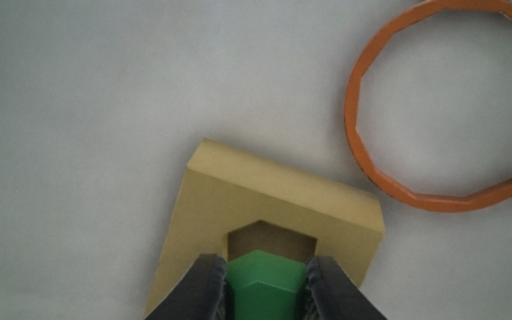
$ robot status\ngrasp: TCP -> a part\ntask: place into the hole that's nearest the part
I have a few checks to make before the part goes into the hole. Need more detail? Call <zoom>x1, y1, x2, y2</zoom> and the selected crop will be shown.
<zoom>200, 130, 390, 320</zoom>
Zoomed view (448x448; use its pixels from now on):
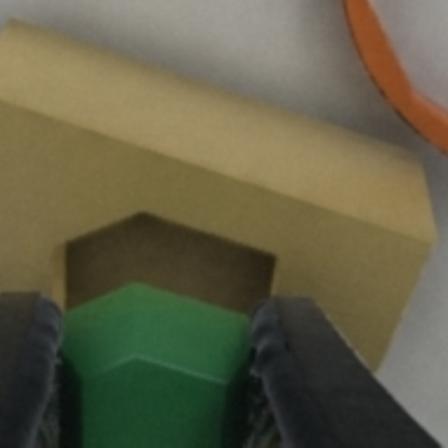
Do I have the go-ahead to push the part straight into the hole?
No. Swing the part's back end 4° left and 10° away from the camera, pivoting on its leading end. Then slide it straight in.
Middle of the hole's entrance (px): (158, 310)
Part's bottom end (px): (150, 356)
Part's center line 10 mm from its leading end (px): (149, 400)
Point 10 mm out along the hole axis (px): (148, 365)
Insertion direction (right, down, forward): [0.11, -0.33, 0.94]
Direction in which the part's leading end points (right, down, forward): [0.01, -0.18, 0.98]
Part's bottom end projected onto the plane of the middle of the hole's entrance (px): (157, 313)
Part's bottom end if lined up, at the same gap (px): (150, 353)
